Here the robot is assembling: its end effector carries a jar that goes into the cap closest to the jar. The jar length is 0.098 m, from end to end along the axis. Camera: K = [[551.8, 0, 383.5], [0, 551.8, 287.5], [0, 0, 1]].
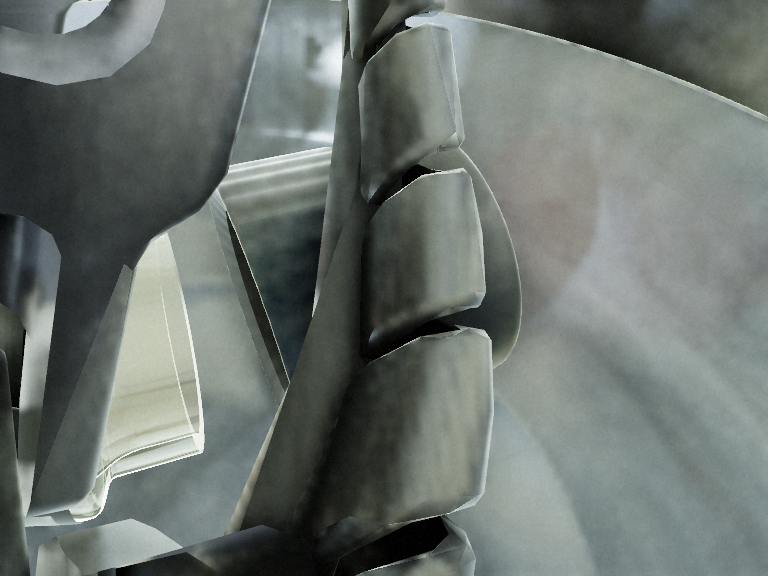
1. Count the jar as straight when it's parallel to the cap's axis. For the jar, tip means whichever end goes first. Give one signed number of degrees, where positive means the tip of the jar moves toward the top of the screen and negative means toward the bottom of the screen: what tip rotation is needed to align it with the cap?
8

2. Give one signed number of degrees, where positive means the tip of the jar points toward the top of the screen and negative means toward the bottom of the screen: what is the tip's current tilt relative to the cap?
-8

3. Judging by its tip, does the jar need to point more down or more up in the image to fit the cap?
up

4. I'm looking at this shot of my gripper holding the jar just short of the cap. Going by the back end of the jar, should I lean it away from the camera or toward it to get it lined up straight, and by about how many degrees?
Away from the camera, 8°

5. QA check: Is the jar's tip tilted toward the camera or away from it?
The tip is tilted 8° away from the camera.

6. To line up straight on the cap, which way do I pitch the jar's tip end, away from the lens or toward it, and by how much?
Toward the lens, 8°

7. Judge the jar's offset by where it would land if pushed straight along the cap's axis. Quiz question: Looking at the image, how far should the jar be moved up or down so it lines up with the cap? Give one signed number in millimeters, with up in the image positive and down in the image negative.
-1.7 mm
